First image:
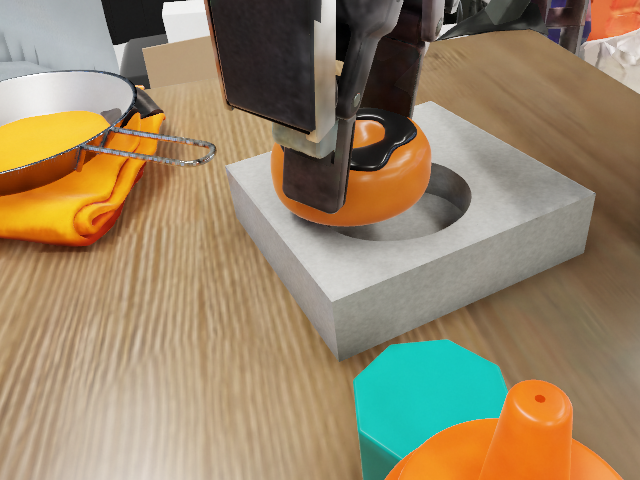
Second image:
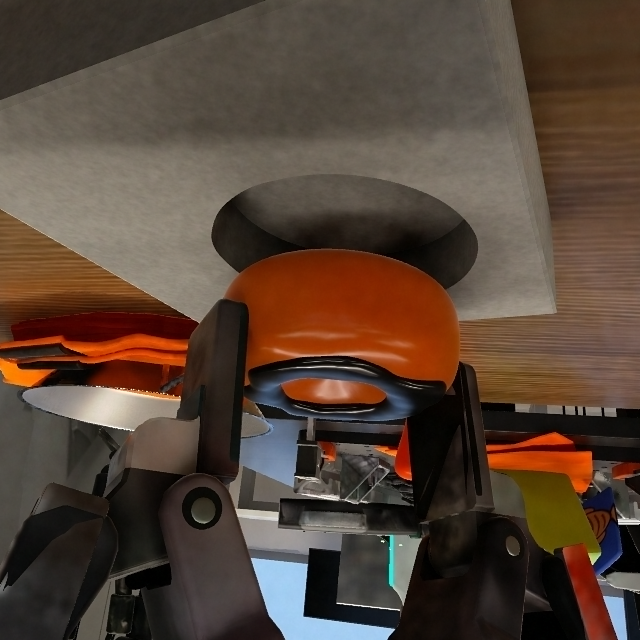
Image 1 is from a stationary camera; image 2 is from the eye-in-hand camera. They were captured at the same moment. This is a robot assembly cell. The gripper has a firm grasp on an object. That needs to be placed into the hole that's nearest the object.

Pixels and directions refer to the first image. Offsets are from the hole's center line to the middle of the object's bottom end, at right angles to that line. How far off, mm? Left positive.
16 mm
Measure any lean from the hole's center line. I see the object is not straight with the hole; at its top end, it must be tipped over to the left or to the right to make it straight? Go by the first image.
It must be tipped to the left.
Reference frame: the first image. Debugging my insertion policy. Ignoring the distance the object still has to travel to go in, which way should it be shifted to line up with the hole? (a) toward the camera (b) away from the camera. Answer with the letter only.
b
